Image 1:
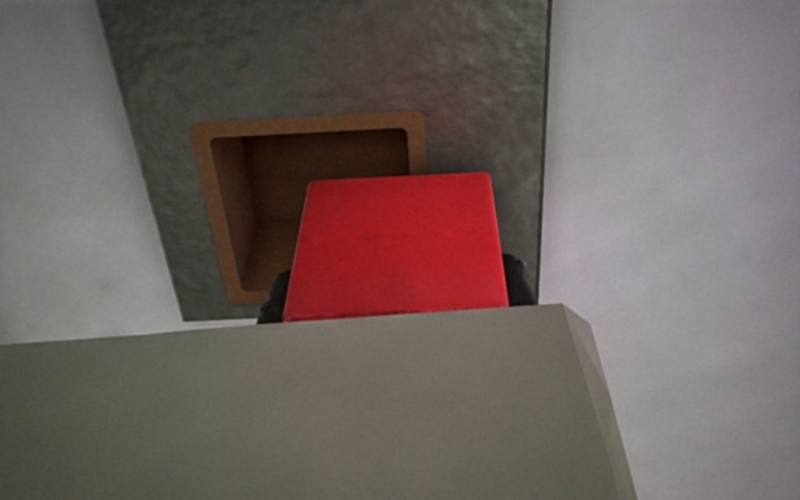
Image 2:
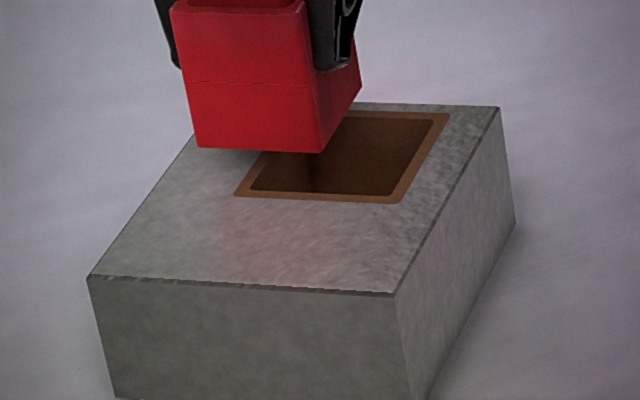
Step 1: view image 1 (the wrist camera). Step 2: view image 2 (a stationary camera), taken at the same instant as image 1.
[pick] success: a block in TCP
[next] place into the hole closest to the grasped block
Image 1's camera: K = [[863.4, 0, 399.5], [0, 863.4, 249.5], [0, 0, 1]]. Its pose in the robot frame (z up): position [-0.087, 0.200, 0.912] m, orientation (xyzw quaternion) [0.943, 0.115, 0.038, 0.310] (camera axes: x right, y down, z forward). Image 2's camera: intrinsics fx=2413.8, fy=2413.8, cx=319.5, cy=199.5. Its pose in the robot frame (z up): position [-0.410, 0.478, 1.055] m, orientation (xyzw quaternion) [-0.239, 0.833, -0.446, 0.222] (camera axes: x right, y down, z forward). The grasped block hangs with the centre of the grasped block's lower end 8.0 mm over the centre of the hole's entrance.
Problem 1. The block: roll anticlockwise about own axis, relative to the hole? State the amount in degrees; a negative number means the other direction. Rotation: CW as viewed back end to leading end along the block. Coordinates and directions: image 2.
0
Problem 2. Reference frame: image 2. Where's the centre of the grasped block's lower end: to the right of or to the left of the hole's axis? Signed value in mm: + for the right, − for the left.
-12.9
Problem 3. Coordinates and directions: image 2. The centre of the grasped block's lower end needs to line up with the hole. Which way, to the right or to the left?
Right
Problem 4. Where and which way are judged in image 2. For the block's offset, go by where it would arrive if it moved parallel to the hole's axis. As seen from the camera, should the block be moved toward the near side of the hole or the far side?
near
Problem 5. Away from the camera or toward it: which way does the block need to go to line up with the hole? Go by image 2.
toward
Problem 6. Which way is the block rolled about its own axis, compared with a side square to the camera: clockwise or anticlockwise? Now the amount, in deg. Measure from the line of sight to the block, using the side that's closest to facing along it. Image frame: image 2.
25° clockwise
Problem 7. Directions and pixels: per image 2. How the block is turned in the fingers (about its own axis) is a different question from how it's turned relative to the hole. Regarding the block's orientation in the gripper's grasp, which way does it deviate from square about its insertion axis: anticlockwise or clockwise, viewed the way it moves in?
Clockwise
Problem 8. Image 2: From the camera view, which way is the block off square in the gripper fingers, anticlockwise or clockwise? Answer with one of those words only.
clockwise
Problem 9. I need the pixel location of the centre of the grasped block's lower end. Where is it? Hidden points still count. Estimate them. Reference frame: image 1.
(404, 250)
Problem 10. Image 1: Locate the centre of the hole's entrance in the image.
(318, 215)
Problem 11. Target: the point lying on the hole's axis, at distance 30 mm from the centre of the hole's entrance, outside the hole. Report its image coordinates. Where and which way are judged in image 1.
(304, 320)
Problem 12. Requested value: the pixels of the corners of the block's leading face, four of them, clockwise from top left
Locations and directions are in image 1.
(307, 180), (490, 171), (491, 313), (327, 320)
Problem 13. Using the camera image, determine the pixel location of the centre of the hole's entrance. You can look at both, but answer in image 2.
(343, 154)
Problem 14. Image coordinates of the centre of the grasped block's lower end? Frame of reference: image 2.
(280, 115)
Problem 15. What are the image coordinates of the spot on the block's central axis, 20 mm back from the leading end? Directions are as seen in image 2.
(266, 41)
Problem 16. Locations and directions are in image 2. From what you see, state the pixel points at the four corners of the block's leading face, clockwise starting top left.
(242, 79), (363, 84), (321, 153), (195, 147)
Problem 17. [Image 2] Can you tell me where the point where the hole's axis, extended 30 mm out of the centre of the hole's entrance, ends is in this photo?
(323, 41)
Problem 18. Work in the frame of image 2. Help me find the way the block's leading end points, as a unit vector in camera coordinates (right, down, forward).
[0.15, 0.84, 0.52]
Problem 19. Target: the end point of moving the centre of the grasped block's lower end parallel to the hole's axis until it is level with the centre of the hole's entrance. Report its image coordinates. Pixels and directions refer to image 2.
(286, 144)
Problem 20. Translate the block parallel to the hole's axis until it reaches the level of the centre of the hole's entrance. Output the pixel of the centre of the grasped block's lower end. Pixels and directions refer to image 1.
(403, 225)
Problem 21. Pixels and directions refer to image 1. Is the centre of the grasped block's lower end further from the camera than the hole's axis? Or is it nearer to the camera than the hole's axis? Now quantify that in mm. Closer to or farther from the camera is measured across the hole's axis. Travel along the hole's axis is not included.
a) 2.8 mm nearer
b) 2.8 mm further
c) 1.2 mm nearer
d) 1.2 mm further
d
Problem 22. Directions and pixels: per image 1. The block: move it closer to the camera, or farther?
Closer
